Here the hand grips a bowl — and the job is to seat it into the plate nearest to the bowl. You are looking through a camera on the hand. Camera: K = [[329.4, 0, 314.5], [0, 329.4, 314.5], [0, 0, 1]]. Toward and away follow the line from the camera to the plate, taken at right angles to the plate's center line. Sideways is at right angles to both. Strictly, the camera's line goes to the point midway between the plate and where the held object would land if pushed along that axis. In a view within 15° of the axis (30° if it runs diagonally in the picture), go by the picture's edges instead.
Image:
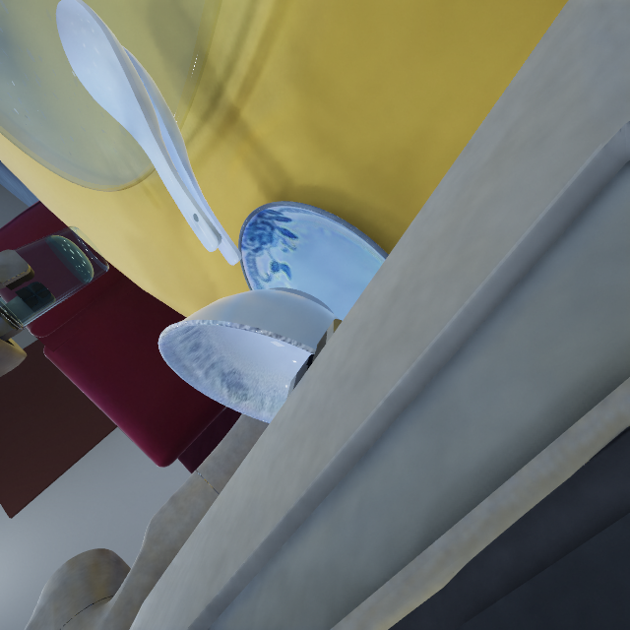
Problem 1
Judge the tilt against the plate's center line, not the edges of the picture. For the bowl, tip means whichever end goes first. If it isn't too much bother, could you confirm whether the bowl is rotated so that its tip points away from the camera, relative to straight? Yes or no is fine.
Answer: Yes
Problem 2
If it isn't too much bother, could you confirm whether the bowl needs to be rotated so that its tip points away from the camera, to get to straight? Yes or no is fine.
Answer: No
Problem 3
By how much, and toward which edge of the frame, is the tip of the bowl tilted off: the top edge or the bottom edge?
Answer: 20.7° toward the top edge
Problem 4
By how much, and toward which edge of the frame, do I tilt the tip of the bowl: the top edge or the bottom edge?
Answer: 20.7° toward the bottom edge
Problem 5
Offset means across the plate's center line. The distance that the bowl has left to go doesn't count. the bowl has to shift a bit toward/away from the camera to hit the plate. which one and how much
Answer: away, 29 mm
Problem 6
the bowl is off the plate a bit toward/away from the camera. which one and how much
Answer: toward, 29 mm
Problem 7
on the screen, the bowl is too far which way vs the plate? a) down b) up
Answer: b
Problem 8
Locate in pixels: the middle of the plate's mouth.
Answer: [322, 313]
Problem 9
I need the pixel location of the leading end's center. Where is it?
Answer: [295, 316]
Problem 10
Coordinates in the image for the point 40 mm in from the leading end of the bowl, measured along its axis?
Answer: [272, 376]
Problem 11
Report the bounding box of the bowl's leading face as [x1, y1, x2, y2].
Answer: [255, 287, 337, 340]
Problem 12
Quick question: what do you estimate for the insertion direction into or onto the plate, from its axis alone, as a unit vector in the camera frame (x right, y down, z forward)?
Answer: [0.61, -0.62, 0.49]
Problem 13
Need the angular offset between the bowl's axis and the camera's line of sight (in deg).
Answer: 57.0°
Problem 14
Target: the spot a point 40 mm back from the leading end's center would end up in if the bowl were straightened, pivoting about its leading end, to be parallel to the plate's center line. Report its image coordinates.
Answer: [246, 363]
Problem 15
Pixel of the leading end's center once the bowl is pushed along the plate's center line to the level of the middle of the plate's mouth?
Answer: [327, 285]
